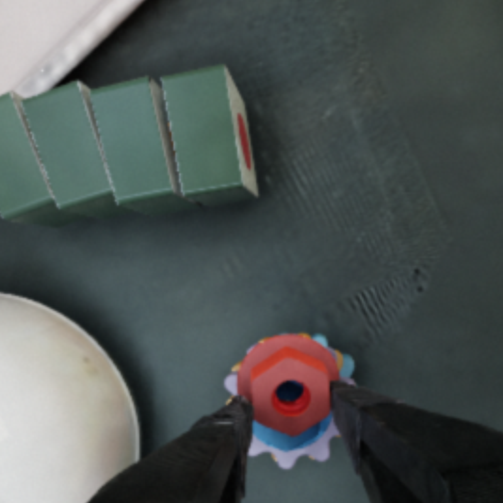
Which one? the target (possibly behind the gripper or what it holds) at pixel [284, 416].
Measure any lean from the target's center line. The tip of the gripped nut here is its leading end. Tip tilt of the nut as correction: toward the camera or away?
As correction, the tip should be tilted 6° away from the camera.
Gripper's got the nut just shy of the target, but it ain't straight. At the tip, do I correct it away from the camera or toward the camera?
Away
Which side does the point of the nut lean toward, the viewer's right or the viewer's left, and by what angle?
The viewer's left, 11°
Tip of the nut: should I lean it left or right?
Right.
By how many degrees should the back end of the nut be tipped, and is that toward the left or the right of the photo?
11°, toward the left.
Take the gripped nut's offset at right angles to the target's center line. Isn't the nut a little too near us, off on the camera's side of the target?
Yes
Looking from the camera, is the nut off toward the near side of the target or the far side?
Near side
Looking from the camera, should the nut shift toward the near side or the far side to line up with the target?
Far side
